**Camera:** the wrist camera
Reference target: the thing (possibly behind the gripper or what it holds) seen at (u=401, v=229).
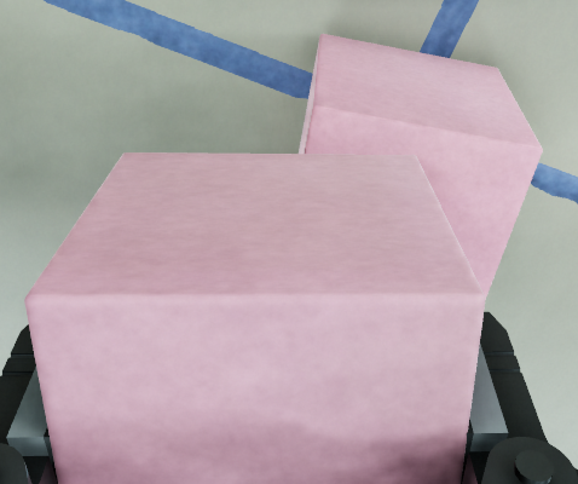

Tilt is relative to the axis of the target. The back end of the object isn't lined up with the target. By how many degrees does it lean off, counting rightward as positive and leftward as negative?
+4°

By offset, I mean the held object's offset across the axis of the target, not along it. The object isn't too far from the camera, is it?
No, it isn't.

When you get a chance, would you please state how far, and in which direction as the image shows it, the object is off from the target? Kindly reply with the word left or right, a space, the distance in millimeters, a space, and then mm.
left 30.7 mm

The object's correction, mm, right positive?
30.7 mm

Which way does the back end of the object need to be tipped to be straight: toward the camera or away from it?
The back end needs to be tipped away from the camera.

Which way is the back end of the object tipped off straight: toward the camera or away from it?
The back end is tipped toward the camera.

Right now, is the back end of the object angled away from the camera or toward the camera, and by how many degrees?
Toward the camera, 7 degrees

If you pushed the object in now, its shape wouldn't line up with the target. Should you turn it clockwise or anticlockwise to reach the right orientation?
Turn it clockwise.

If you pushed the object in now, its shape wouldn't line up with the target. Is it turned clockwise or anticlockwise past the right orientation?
It's turned anticlockwise past it.
